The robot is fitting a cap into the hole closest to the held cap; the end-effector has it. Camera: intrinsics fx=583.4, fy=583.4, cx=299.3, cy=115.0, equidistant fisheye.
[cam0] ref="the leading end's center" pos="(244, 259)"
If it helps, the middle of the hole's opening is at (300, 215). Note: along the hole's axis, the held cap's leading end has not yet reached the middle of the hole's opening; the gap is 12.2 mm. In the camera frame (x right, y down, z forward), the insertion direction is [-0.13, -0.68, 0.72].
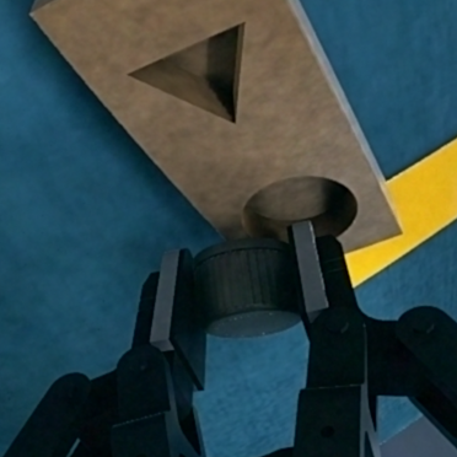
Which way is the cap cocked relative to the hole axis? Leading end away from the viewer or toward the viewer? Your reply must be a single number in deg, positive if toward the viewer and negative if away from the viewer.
11

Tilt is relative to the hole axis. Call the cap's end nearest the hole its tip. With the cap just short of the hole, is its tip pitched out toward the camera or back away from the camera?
Out toward the camera
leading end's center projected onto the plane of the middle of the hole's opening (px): (241, 225)
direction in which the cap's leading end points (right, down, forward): [-0.17, -0.80, 0.57]

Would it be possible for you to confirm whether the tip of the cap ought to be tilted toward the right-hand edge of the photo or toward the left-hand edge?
It ought to be tilted toward the right-hand edge.

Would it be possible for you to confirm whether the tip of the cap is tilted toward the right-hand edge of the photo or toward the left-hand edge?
It is tilted toward the left-hand edge.
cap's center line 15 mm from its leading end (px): (251, 309)
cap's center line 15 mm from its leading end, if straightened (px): (248, 305)

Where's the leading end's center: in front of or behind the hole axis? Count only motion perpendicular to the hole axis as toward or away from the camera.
behind
